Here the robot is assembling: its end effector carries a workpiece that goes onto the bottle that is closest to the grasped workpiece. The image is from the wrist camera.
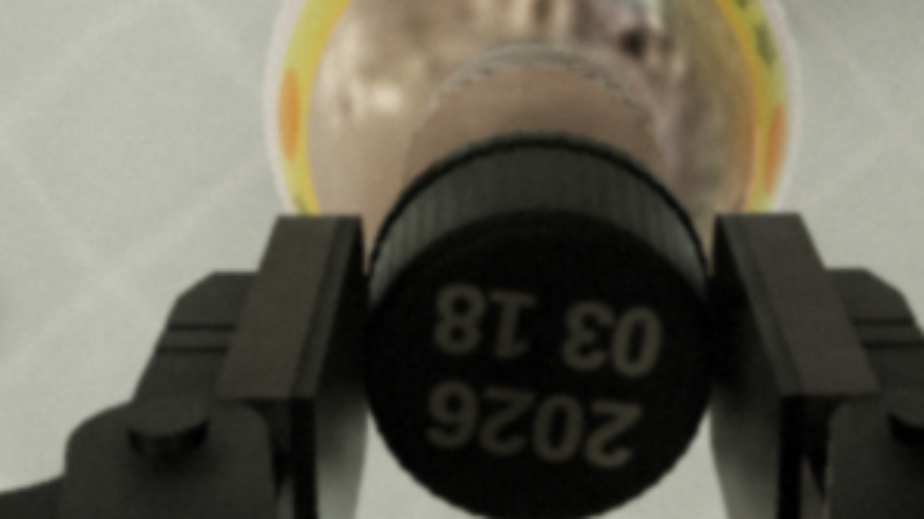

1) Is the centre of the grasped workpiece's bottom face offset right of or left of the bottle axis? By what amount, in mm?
Right, 0.3 mm
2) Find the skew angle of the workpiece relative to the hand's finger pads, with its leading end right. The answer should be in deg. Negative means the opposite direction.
0
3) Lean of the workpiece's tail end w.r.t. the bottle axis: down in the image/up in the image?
Down
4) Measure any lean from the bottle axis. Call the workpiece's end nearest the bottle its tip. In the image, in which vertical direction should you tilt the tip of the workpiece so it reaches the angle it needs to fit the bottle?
Down
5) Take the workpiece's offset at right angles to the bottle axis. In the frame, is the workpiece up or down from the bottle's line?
It's down from the line in the frame.
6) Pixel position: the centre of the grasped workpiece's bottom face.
(537, 289)
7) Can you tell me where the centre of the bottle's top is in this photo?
(533, 199)
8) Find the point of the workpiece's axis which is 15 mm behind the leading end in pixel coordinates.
(540, 368)
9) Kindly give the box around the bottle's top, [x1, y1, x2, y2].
[400, 67, 666, 328]
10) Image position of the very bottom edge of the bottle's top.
(533, 330)
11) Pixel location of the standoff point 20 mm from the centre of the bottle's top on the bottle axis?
(535, 243)
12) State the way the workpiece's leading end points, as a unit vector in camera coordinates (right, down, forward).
[-0.02, -0.31, 0.95]
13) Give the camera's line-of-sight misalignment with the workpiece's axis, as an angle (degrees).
25°
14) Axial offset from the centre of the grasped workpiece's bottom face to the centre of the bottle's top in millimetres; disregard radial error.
Can't tell exactly from nearly end-on: roughly 1 to 20 mm. A side view would help.
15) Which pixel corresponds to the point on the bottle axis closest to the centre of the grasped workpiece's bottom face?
(534, 219)
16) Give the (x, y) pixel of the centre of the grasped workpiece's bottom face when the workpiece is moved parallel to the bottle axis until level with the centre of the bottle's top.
(536, 264)
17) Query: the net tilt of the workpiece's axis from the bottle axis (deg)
12°
